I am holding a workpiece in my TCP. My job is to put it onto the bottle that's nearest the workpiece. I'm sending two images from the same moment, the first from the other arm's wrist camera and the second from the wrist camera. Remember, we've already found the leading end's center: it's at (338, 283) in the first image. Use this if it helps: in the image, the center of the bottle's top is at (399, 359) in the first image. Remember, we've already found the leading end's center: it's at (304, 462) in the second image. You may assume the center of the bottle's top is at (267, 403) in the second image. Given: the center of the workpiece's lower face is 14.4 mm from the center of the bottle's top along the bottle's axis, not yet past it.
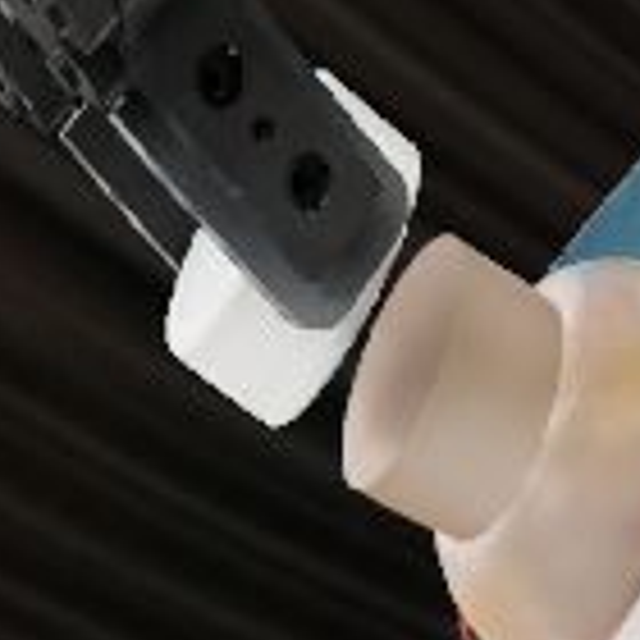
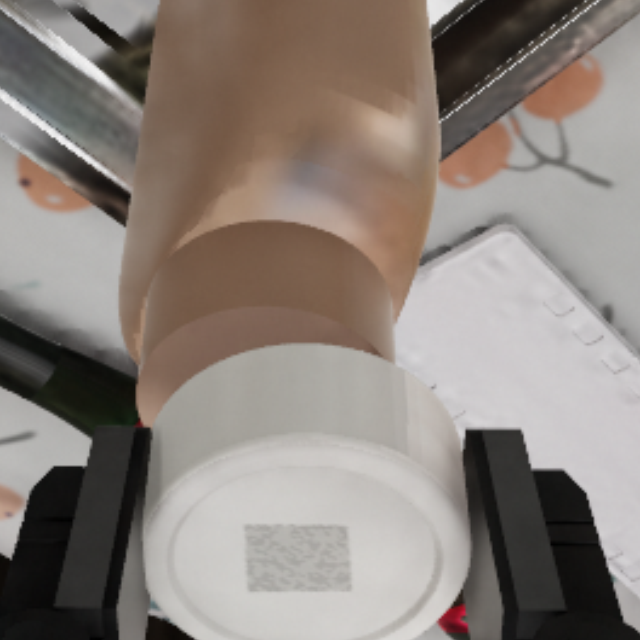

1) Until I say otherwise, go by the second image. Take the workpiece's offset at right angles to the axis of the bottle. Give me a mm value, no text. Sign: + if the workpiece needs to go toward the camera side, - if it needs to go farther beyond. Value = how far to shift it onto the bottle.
-4
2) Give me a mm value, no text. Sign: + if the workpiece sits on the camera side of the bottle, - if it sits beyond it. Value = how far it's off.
4
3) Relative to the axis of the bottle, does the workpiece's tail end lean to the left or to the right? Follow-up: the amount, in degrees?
0 degrees
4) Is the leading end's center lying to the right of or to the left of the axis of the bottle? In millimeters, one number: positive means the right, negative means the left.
5
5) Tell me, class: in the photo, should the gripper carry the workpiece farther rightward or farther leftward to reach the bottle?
It should carry it farther leftward.
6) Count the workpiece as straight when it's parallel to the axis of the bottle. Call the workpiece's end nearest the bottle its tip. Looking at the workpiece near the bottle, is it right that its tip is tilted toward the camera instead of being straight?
No
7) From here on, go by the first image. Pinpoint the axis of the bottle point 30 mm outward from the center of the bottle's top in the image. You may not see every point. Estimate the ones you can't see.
(228, 250)
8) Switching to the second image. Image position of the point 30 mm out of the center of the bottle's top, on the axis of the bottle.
(261, 576)
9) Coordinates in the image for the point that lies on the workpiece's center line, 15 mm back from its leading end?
(304, 547)
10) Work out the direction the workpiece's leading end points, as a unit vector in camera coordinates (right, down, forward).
[0.00, -0.60, 0.80]
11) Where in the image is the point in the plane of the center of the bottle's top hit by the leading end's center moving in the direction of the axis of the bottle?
(304, 384)
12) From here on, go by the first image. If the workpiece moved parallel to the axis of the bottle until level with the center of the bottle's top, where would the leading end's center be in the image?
(420, 334)
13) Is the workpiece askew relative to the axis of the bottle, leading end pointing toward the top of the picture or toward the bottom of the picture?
down
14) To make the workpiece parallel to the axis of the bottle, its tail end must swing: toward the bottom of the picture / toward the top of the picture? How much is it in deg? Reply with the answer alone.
down, 5 degrees
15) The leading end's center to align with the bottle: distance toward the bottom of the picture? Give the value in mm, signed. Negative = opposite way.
4
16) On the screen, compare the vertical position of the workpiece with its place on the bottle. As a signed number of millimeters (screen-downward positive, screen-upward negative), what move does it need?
+4 mm
